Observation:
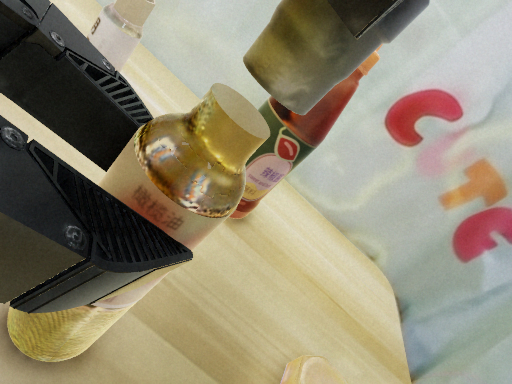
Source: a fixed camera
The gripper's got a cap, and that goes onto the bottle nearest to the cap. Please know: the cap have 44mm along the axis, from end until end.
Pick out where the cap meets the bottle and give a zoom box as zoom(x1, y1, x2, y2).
zoom(180, 0, 360, 180)
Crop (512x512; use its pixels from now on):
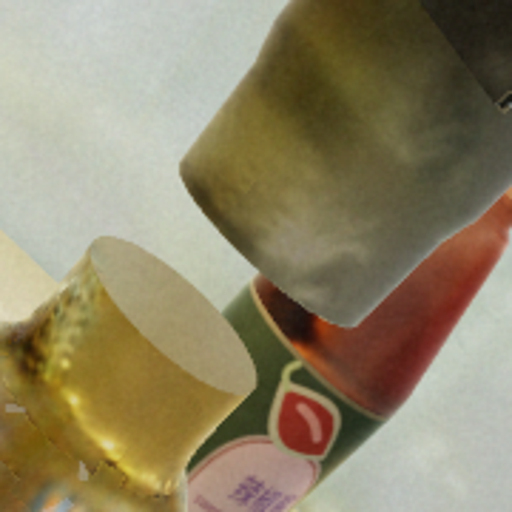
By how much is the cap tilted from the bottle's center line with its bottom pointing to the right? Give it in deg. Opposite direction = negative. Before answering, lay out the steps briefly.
Bottom at (269, 245)
20 mm back along its center line: (398, 96)
If it were straight, that would be at (401, 99)
The difference has a component of 4.3 px to the left
At about 9.87 px/mm, that's 4.3 / 9.87 = 0.4 mm
Its back end leans asin(0.4 / 20) = 1° that way, so its bottom points to the right
=> 1
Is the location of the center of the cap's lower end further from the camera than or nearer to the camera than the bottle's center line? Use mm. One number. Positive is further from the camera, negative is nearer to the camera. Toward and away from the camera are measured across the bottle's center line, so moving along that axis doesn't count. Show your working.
Bottom at (269, 245), bottle at (177, 314)
Gap along the axis ≈ 12.5 mm
Pushed straight on, it lands at (197, 325)
Its miss has a component of 6.0 px further from the camera
Scale that way ≈ 2.75 px/mm
Offset = 6.0 / 2.75 = 2.2 mm
=> 2.2
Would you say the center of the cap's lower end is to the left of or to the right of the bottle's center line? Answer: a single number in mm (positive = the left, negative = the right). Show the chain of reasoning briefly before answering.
Bottom at (269, 245), bottle at (177, 314)
Gap along the axis ≈ 12.5 mm
Pushed straight on, it lands at (197, 325)
Its miss has a component of 21.8 px to the right
Scale that way ≈ 8.75 px/mm
Offset = 21.8 / 8.75 = 2.5 mm
=> -2.5
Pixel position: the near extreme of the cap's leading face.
(252, 267)
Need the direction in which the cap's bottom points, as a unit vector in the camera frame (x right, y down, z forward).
[-0.64, 0.63, 0.44]
